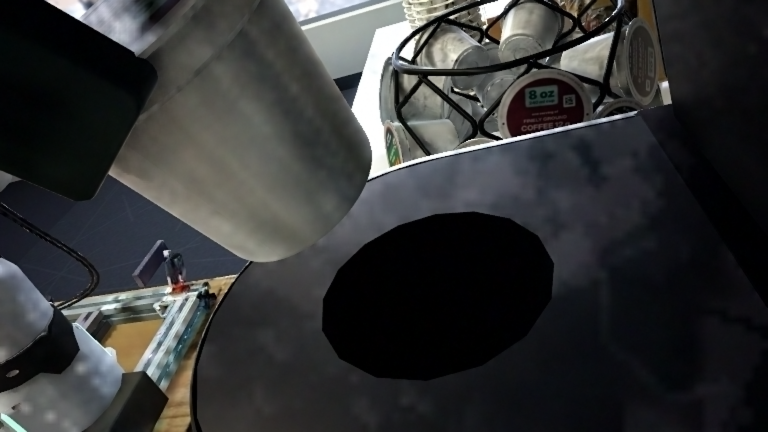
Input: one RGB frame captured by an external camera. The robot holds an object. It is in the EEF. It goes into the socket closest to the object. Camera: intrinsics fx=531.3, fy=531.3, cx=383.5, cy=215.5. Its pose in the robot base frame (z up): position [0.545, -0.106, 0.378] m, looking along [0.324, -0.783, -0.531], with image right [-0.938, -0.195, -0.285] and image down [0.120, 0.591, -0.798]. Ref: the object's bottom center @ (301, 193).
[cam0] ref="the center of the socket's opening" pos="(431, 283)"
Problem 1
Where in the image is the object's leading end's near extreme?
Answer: (320, 247)

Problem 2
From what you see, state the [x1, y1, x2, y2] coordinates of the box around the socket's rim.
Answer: [322, 213, 552, 380]

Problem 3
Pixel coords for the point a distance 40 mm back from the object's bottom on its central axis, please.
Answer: (151, 37)

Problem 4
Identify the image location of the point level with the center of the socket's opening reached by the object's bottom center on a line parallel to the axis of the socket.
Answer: (353, 307)

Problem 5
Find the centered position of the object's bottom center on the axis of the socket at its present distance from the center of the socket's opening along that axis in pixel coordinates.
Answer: (392, 163)

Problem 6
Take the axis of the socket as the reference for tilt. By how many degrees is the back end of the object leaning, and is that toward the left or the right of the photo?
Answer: 16°, toward the left.

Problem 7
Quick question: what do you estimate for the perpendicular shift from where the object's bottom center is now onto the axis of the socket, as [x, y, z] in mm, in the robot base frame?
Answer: [-18.6, -6.3, 0.0]

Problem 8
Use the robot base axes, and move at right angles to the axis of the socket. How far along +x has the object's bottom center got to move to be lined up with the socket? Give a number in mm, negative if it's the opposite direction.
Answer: -19

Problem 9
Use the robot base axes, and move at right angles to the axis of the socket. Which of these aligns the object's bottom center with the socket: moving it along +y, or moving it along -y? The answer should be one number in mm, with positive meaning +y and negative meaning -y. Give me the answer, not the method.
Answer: -6

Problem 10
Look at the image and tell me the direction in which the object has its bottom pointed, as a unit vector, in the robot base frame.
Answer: [-0.18, -0.26, -0.95]

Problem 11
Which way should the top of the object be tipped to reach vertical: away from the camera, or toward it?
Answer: away

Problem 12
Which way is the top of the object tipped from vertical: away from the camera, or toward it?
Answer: toward
